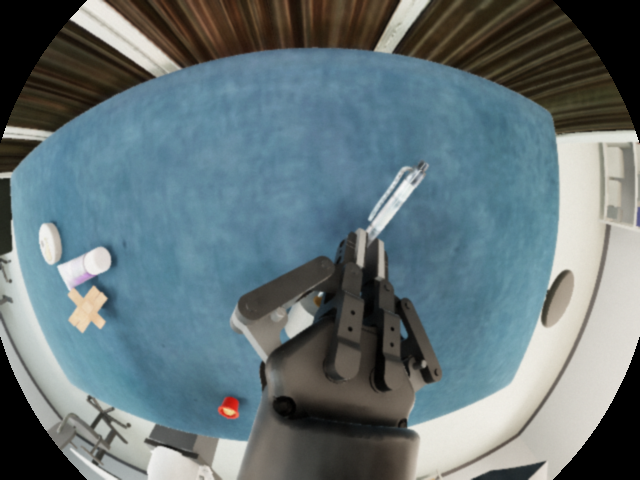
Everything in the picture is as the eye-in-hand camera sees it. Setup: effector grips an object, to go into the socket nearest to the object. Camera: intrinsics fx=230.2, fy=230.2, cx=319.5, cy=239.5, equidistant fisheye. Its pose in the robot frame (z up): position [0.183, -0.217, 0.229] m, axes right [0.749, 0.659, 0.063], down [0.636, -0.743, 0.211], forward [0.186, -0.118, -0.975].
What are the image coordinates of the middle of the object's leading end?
[319, 295]

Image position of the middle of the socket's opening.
[321, 302]

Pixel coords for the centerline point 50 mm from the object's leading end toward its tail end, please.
[350, 258]

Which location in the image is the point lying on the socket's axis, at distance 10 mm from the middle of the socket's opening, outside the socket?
[326, 295]

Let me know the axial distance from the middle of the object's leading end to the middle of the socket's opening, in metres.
0.0075 m

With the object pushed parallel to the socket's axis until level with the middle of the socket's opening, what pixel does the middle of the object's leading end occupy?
[316, 301]

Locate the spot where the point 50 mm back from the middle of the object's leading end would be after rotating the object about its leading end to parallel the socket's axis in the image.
[343, 252]

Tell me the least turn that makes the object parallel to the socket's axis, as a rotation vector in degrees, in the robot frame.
[-4, -3, 7]

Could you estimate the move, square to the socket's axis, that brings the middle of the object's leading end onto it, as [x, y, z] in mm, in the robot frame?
[4.9, 2.1, -1.3]

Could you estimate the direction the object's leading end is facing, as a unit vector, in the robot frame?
[0.18, -0.92, -0.35]

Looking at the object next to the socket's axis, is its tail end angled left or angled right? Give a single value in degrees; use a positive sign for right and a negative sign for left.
8

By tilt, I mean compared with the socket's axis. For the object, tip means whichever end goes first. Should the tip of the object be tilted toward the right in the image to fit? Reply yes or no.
yes

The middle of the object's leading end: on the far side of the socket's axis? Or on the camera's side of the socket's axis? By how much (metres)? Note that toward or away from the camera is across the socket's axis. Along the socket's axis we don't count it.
camera's side, 0.0028 m

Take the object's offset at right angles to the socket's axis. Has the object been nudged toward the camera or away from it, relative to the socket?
Toward it

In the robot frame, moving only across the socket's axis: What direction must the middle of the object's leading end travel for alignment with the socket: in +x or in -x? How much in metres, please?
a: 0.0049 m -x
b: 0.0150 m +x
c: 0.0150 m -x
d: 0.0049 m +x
d

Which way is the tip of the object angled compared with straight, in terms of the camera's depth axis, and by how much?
Away from the camera, 2°

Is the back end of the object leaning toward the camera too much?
Yes

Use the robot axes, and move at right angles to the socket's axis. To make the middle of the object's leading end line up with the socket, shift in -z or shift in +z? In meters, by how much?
-z, 0.0013 m
